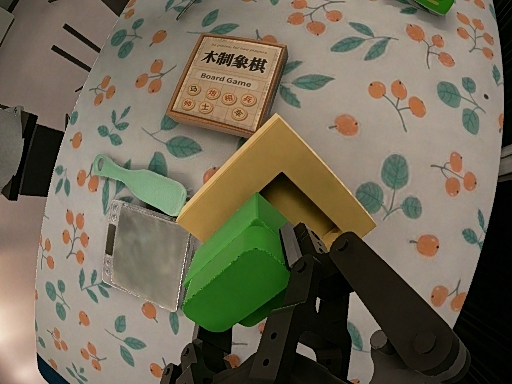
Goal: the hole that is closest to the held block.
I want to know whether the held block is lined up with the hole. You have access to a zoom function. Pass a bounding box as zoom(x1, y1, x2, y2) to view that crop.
zoom(90, 60, 400, 370)
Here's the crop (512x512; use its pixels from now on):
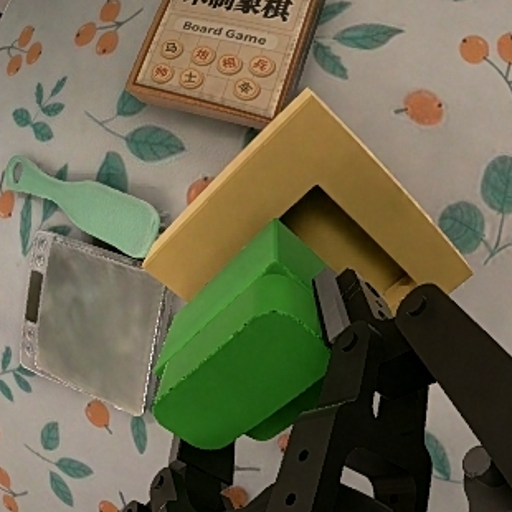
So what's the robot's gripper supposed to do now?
Tilt the held block's back end 7° away from the camera, pivoting on its leading end. Move the held block 15.5 mm right and 7.3 mm toward the camera. Then push it straight in.
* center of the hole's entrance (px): (313,287)
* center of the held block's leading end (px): (277,317)
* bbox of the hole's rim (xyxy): [203, 183, 419, 366]
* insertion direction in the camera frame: [0.01, -0.43, 0.90]
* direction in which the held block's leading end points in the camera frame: [0.00, -0.32, 0.95]
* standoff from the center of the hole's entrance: 9.5 mm
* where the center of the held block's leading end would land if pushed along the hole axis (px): (277,303)
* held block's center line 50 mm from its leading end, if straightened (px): (277,410)
